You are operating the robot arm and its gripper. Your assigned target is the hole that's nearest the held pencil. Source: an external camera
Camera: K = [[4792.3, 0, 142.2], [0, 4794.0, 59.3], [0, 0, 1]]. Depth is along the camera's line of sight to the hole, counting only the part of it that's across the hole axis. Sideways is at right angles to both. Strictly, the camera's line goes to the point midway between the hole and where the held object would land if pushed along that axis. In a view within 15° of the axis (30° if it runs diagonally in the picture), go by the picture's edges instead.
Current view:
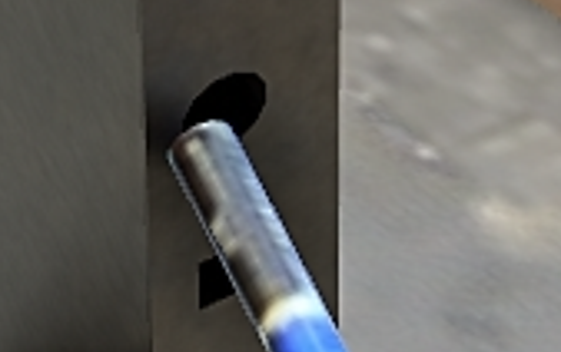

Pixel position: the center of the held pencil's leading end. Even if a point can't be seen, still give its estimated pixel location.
[199, 142]

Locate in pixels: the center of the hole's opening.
[224, 111]

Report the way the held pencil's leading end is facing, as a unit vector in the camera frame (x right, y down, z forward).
[-0.40, -0.77, 0.50]

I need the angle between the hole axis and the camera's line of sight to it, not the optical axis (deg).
53.5

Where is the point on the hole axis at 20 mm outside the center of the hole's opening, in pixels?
[316, 212]

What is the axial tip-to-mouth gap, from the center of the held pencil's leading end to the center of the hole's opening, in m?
0.0017

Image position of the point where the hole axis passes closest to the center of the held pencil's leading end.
[232, 120]

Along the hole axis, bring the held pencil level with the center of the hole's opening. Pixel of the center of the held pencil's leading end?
[192, 134]

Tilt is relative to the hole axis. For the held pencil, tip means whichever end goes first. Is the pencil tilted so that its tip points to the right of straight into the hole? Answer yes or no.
yes

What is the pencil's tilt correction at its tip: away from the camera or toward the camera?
The tip needs 6.5° away from the camera.
